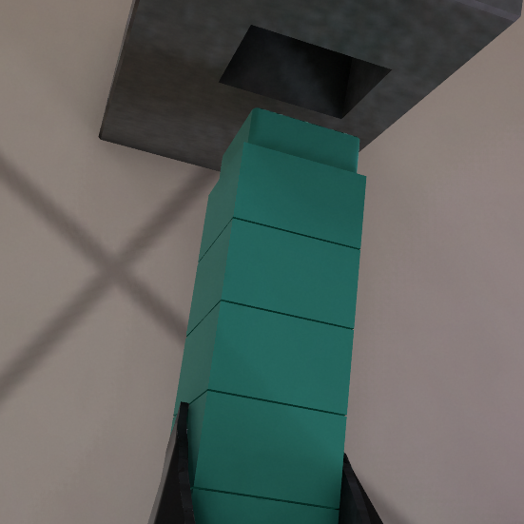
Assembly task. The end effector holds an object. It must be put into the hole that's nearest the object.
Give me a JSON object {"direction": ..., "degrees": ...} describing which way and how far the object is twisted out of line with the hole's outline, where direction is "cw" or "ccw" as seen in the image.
{"direction": "cw", "degrees": 2}
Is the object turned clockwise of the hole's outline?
Yes.
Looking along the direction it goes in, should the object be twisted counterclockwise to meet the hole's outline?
Yes.
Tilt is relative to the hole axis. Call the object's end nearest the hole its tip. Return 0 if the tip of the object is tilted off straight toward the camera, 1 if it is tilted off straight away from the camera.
1
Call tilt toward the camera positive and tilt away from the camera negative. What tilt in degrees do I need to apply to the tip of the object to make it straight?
+9°
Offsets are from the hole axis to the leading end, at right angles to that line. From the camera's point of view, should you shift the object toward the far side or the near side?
The near side
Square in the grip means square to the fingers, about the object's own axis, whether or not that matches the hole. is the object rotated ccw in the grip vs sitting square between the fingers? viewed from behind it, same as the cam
no
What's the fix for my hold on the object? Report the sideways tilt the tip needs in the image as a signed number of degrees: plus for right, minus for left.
3°
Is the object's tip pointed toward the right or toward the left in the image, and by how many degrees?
Toward the left, 3°
